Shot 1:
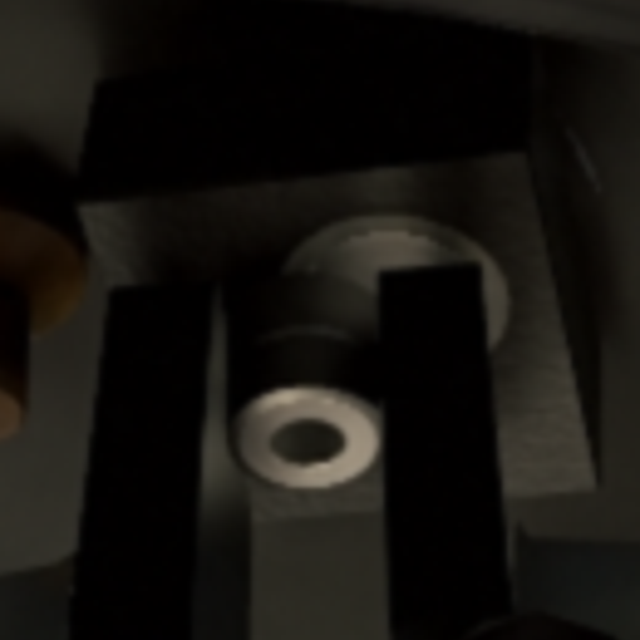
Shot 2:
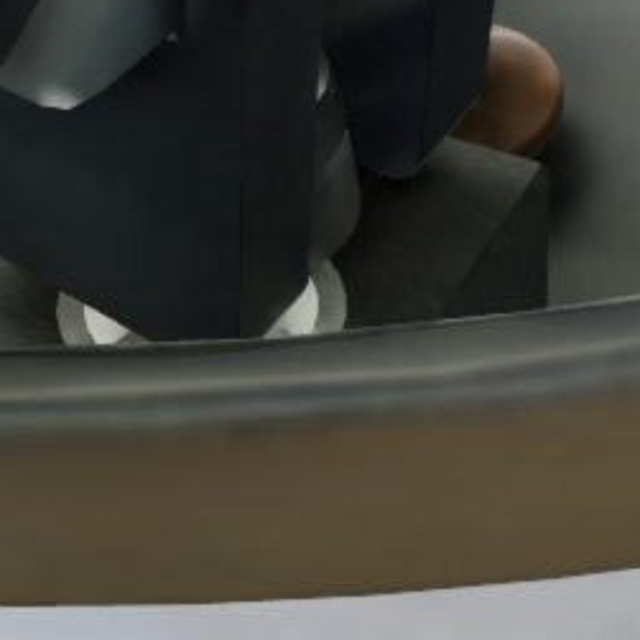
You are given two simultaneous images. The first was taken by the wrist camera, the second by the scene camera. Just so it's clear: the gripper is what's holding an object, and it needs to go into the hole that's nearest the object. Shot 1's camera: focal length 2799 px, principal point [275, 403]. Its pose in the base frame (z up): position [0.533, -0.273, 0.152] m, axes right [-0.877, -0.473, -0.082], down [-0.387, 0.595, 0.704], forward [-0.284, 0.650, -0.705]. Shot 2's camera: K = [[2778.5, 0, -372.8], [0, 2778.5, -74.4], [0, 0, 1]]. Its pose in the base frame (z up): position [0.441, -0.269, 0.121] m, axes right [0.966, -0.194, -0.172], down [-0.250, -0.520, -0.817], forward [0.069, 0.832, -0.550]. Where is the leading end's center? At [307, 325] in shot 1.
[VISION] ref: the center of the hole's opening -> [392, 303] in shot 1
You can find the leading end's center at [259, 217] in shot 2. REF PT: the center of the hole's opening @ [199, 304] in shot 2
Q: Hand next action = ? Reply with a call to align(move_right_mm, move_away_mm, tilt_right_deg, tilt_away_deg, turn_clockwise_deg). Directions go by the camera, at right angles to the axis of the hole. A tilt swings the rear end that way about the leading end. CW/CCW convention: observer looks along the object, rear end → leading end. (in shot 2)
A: align(-3.5, -4.2, 6, 1, 0)
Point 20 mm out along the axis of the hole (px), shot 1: [375, 523]
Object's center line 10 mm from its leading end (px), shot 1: [308, 441]
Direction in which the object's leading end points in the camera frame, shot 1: [0.00, -0.76, 0.65]
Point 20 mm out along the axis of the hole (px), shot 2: [176, 12]
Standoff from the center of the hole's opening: 2.4 mm
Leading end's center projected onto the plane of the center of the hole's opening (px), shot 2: [261, 249]
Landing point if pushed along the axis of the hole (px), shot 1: [310, 301]
